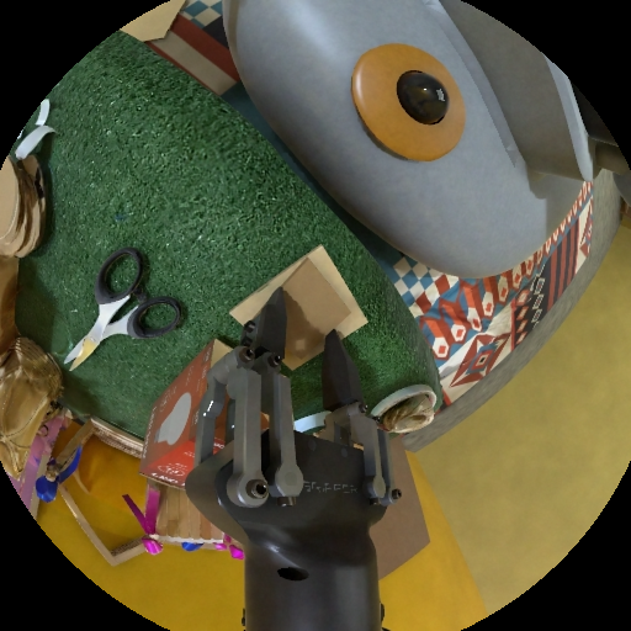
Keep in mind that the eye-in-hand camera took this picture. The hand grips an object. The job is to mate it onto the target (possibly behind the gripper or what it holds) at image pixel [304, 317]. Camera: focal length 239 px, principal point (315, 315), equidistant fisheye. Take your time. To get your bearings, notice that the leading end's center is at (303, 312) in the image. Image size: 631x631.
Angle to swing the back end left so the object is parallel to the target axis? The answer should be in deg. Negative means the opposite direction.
1.1

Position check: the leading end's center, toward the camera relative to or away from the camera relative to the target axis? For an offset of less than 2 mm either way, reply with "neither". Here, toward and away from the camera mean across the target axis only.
Toward

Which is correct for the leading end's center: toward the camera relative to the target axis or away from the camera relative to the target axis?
Toward

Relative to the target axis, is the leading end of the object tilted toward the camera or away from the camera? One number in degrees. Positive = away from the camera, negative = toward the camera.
1.7

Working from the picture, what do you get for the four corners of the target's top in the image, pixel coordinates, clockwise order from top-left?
(228, 313), (321, 245), (370, 321), (292, 371)

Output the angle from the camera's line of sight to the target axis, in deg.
35.3°

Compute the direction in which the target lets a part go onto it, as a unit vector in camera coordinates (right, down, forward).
[-0.22, -0.54, 0.81]

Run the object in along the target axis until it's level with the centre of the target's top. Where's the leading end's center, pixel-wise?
(302, 311)
